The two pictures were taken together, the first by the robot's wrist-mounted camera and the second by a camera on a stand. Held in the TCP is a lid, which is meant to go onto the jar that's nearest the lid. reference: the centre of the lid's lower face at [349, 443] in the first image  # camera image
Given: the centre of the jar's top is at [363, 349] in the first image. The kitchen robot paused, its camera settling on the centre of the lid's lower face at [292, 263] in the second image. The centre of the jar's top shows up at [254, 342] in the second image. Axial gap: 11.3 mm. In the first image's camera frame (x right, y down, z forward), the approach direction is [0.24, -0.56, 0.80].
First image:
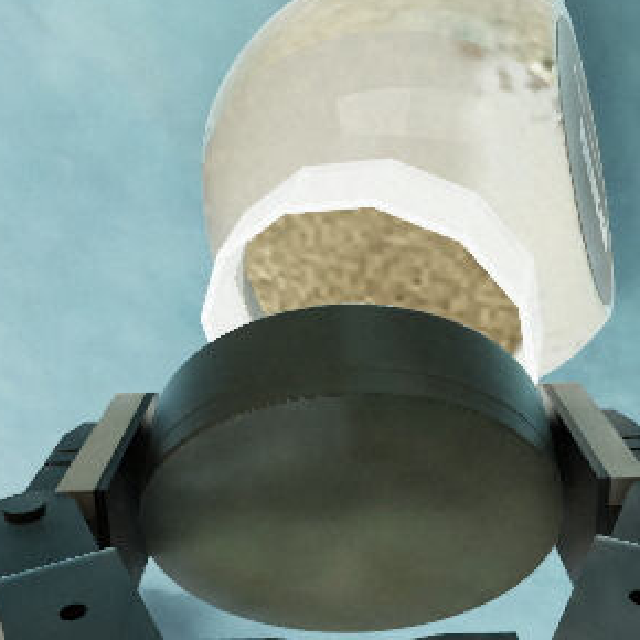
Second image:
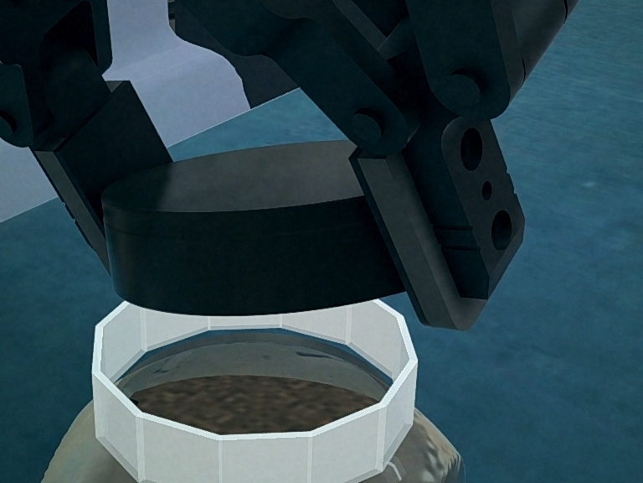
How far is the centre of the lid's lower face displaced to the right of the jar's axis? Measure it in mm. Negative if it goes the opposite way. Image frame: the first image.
3.0

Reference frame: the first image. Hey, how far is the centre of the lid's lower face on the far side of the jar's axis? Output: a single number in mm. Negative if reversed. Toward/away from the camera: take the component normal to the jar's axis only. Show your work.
The first image: leading end at [349, 443], jar at [363, 349]
The second image: leading end at [292, 263], jar at [254, 342]
Let g be the gap along the axis, d the offset away from the first image's camera, and s the offset to the right in the first image
s ≈ 3.0 mm
In the first image it looks 15.7 mm out along the axis: 0.65 g + 0.76 d - 0.01 s = 15.7
In the second image it looks 6.9 mm across the axis (right is positive): 0.79 d - 0.61 s = 6.9
Solving: g = 11.3 mm, d = 11.1 mm
Answer: 11.1

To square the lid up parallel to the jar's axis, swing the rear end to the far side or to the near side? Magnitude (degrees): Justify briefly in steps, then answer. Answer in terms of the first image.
Leading end at [349, 443]
10 mm back along its center line: [350, 494]
If it were straight, that would be at [334, 488]
The difference has a component of 2.6 px to the far side
At about 4.21 px/mm, that's 2.6 / 4.21 = 0.6 mm
Its rear end leans asin(0.6 / 10) = 3° that way, so its leading end points to the near side
Answer: 3° to the near side

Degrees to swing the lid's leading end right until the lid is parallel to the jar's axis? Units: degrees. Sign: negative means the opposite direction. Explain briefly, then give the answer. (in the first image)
Leading end at [349, 443]
10 mm back along its center line: [350, 494]
If it were straight, that would be at [334, 488]
The difference has a component of 17.4 px right
At about 6.33 px/mm, that's 17.4 / 6.33 = 2.7 mm
Its rear end leans asin(2.7 / 10) = 16° that way, so its leading end points left
Answer: 16
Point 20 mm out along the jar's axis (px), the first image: [334, 429]
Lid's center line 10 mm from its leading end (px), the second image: [287, 209]
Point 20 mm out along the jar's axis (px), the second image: [255, 244]
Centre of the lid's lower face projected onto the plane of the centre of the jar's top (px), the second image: [291, 316]
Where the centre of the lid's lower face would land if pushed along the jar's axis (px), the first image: [364, 399]
